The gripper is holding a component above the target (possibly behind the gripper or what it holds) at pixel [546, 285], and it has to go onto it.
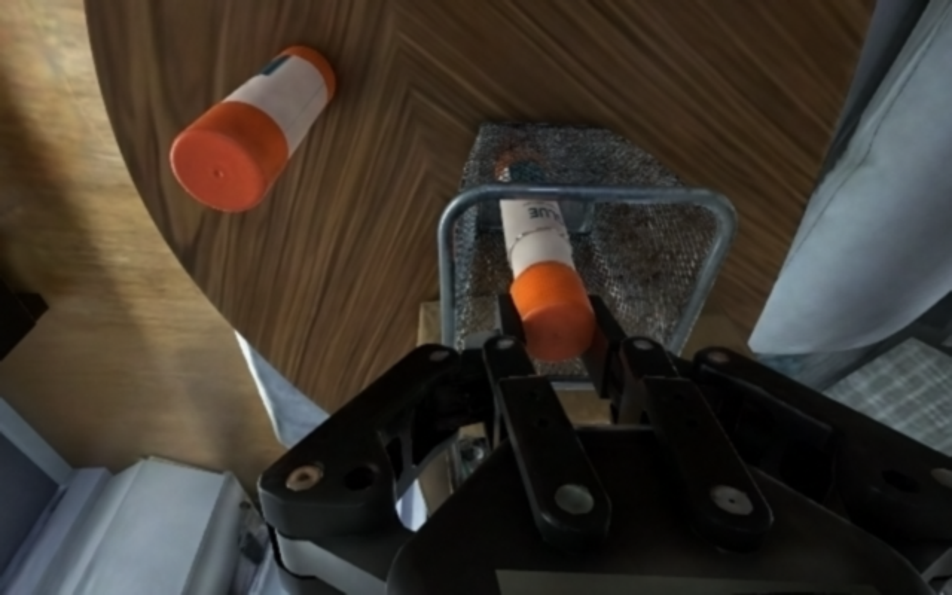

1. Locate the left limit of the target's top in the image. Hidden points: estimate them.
(516, 292)
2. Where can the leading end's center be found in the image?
(546, 292)
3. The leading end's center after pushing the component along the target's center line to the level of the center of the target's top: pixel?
(544, 286)
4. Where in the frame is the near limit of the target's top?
(541, 261)
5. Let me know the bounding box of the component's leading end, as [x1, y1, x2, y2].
[509, 261, 582, 321]
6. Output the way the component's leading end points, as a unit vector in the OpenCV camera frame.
[-0.02, -0.58, 0.81]
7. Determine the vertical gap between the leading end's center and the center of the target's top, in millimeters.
4
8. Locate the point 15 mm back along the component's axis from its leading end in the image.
(552, 317)
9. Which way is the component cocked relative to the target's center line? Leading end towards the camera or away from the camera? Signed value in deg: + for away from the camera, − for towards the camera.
6
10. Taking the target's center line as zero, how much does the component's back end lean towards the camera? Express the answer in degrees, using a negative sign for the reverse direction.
6
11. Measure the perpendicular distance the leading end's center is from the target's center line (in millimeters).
1
